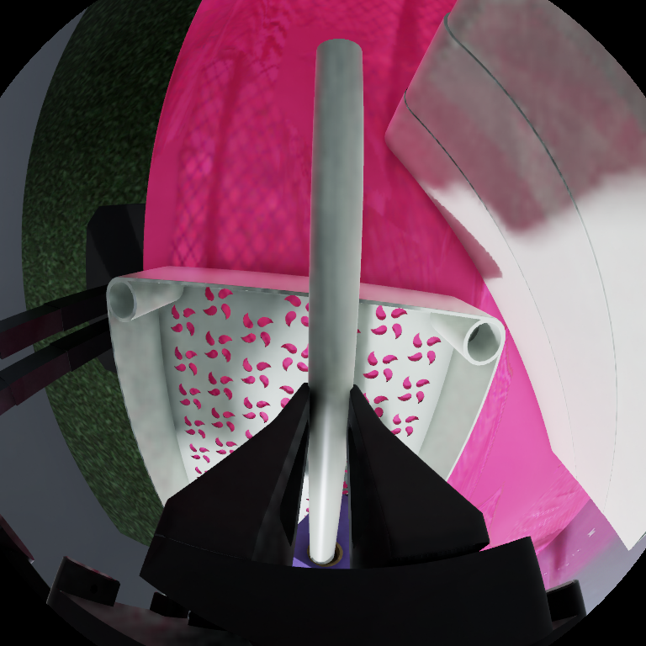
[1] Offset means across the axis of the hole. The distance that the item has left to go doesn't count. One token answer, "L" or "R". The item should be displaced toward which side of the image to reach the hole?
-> R
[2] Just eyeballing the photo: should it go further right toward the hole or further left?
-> It should go further right.
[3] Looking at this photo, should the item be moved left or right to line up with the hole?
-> It should be moved right.
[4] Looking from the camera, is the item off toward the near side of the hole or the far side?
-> Near side
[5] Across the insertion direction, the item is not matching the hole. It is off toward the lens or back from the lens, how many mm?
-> Toward the lens, 3 mm.
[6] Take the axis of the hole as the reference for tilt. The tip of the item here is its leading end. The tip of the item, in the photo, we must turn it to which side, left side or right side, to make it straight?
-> left
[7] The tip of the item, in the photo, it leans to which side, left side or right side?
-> right
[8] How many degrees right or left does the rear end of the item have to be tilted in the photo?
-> 5° right.
